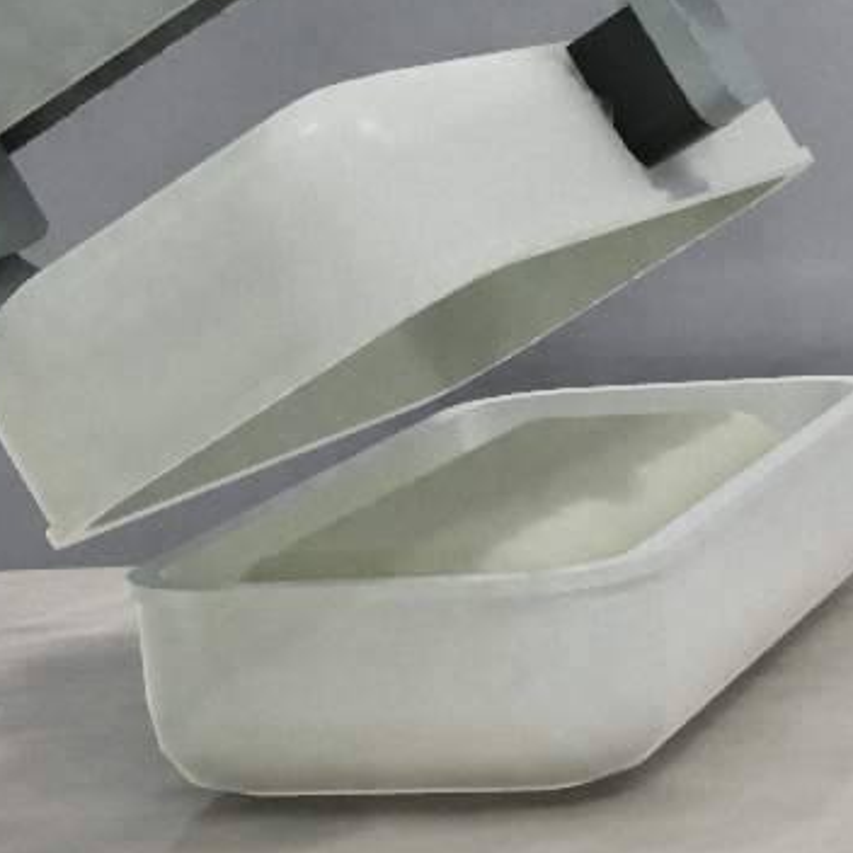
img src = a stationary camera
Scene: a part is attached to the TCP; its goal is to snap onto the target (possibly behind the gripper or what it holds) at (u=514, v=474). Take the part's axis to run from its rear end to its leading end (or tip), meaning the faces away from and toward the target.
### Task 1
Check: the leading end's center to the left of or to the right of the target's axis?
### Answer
Left
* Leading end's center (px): [471, 336]
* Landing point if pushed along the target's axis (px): [485, 497]
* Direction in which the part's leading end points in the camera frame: [0.51, 0.86, -0.06]
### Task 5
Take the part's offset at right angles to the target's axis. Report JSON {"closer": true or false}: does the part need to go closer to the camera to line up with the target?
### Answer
{"closer": false}
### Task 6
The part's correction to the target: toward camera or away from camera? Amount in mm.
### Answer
Away from camera, 17.0 mm.
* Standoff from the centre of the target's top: 20.3 mm
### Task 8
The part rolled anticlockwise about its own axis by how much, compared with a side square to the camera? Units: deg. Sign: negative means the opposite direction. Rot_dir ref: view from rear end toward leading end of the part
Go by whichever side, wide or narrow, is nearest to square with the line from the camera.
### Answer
-19
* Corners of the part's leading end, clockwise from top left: [7, 570], [492, 259], [839, 150], [455, 391]
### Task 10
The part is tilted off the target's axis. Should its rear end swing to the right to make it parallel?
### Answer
Yes
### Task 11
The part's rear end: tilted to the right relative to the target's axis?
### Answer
No
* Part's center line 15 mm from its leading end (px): [408, 232]
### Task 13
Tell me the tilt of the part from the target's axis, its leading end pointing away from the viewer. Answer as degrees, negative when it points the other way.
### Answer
-11
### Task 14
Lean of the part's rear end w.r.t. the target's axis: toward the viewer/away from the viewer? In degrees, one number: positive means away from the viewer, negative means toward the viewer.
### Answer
11
